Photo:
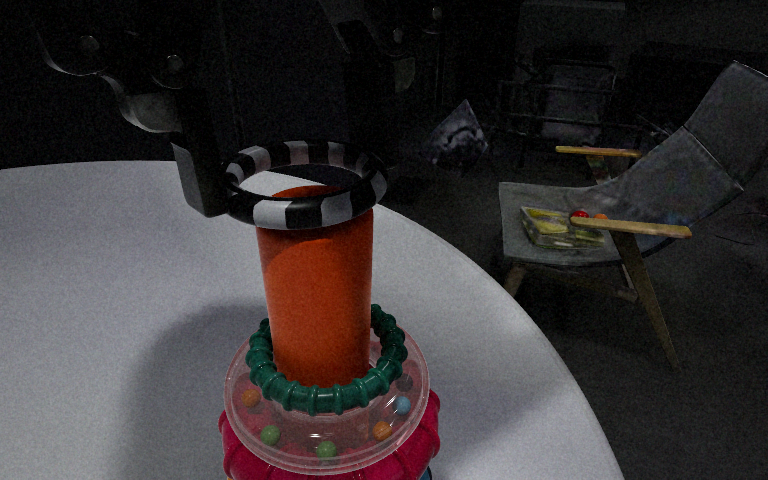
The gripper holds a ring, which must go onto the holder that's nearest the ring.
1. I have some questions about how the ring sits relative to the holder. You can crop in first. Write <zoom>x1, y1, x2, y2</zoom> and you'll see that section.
<zoom>170, 120, 440, 390</zoom>
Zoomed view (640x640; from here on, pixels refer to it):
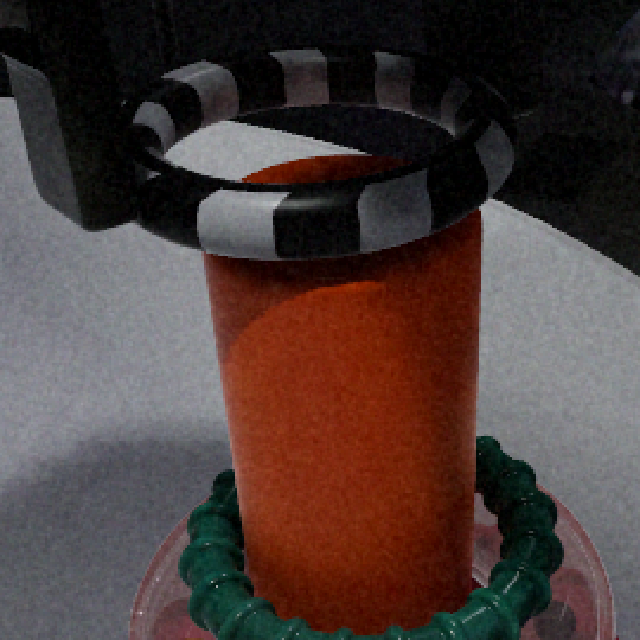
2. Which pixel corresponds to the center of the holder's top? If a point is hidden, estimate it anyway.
(341, 204)
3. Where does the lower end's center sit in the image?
(311, 171)
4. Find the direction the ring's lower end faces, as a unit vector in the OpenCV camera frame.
[-0.01, 0.86, 0.52]
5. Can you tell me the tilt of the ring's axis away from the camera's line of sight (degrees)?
64.4°
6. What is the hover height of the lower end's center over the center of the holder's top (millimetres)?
2 mm
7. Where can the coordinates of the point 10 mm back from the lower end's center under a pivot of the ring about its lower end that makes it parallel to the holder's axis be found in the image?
(306, 108)
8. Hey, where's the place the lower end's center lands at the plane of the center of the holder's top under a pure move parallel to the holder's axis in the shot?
(311, 180)
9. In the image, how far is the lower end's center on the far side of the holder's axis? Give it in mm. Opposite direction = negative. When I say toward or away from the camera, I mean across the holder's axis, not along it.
8
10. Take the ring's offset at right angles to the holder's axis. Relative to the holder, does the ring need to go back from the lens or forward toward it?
Forward toward the lens, 8 mm.
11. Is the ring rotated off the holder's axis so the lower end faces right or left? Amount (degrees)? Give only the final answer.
Right, 0.3°
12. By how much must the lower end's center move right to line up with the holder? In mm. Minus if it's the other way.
4
